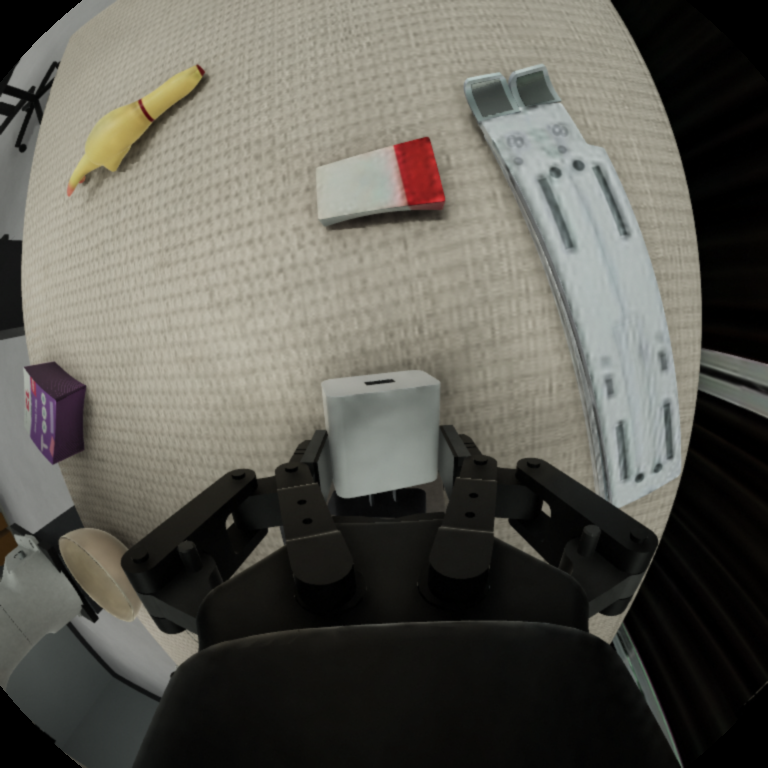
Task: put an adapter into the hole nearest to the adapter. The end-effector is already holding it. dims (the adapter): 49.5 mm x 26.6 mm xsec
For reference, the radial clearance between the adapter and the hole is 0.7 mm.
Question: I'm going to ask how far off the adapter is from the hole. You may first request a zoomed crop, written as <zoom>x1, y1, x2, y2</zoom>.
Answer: <zoom>280, 290, 540, 550</zoom>
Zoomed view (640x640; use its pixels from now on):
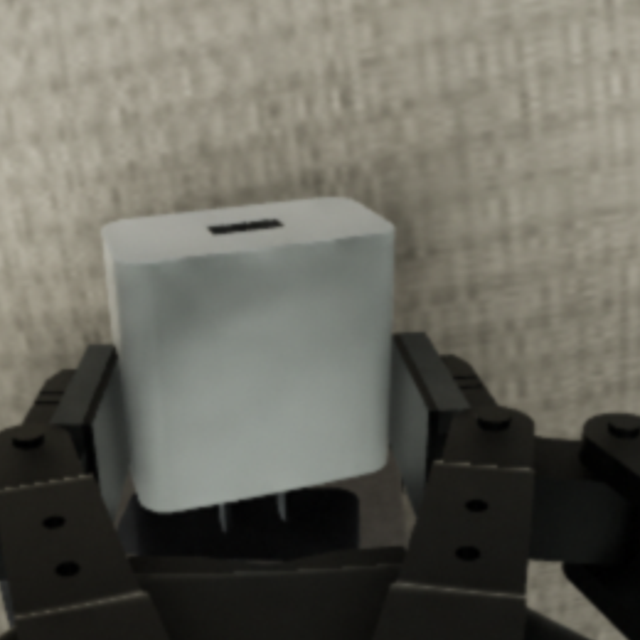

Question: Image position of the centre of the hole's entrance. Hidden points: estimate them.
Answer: (238, 521)

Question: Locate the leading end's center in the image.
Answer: (255, 524)

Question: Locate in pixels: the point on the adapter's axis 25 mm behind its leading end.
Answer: (251, 422)

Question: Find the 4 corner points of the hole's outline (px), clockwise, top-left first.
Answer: (136, 484), (359, 487), (360, 560), (105, 553)

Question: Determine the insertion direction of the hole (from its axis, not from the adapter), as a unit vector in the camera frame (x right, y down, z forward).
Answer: [0.04, 0.97, 0.23]

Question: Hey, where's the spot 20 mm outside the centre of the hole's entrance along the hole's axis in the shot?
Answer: (233, 438)

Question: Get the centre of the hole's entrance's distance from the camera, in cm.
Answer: 17.9 cm

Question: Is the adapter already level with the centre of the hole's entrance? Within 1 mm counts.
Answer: yes

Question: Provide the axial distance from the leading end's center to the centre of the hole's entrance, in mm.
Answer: 0.6 mm

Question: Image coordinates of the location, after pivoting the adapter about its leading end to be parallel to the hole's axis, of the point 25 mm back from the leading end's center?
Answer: (250, 418)

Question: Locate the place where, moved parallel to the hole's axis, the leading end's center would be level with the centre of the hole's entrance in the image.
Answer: (256, 526)

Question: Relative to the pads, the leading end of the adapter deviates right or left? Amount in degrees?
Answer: 0°

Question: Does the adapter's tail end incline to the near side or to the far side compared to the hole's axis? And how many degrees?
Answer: near side, 4°

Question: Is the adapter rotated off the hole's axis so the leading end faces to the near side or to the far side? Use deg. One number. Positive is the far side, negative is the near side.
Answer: 4

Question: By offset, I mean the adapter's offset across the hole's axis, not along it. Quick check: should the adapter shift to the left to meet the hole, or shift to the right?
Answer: It should shift to the left.

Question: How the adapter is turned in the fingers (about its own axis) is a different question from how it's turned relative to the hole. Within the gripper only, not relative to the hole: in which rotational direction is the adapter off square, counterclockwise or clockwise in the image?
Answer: Counterclockwise

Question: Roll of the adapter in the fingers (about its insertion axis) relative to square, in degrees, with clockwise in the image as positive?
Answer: -15°

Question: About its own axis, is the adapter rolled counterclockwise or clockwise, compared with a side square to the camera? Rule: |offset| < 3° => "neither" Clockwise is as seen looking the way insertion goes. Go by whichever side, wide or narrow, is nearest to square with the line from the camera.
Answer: counterclockwise

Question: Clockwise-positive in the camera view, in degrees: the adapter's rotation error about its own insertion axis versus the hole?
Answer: -22°

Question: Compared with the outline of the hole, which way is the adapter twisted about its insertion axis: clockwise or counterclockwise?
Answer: It's twisted counterclockwise.

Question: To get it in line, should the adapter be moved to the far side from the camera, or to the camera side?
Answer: To the far side from the camera, 2.5 mm.

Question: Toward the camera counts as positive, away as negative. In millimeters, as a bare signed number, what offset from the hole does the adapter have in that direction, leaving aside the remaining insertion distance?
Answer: 2.5
